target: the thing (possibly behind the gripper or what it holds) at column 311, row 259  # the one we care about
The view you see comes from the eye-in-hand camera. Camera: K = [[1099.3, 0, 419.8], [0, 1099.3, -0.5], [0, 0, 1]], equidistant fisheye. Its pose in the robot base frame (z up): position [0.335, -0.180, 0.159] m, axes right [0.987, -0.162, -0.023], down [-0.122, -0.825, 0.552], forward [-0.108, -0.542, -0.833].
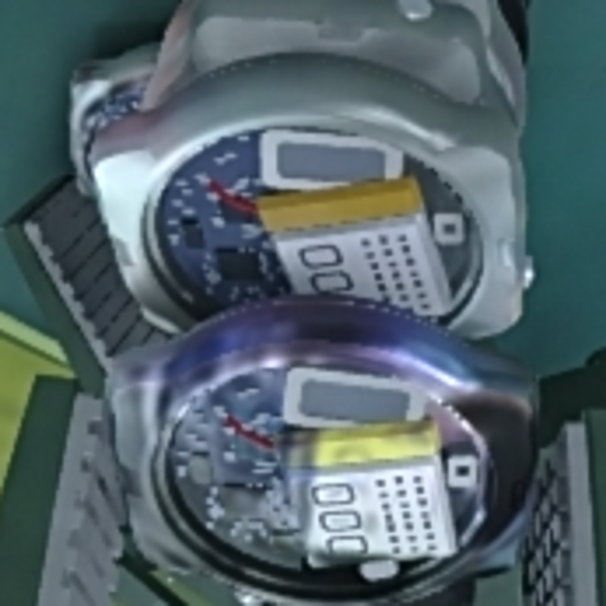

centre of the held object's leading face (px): (327, 437)
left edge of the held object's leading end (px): (142, 414)
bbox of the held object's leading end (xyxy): [142, 289, 514, 557]
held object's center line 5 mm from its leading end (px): (325, 467)
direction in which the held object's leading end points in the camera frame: [-0.02, -0.34, 0.94]
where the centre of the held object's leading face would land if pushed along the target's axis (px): (333, 369)
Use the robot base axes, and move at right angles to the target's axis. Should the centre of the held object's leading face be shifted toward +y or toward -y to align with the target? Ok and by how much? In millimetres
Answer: 19.7 mm +y
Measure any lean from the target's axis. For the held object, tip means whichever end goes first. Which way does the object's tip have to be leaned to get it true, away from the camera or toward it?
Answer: Toward
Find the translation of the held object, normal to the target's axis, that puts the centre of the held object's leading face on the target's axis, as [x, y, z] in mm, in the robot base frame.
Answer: [1.8, 19.7, 0.0]
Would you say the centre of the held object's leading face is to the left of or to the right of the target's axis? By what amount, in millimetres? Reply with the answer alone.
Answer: 4.0 mm right
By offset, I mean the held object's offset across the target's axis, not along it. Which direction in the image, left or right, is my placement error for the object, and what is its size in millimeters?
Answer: Right, 4.0 mm
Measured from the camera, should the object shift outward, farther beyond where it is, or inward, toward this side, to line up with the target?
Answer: Inward
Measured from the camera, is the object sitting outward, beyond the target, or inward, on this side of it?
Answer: Outward
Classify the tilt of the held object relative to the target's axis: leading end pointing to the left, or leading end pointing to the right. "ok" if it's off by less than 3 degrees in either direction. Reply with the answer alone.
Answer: ok
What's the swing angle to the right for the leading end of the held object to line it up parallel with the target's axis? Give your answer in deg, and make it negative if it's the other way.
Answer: 0.5
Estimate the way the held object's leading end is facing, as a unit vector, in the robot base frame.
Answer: [-0.08, -0.23, -0.97]
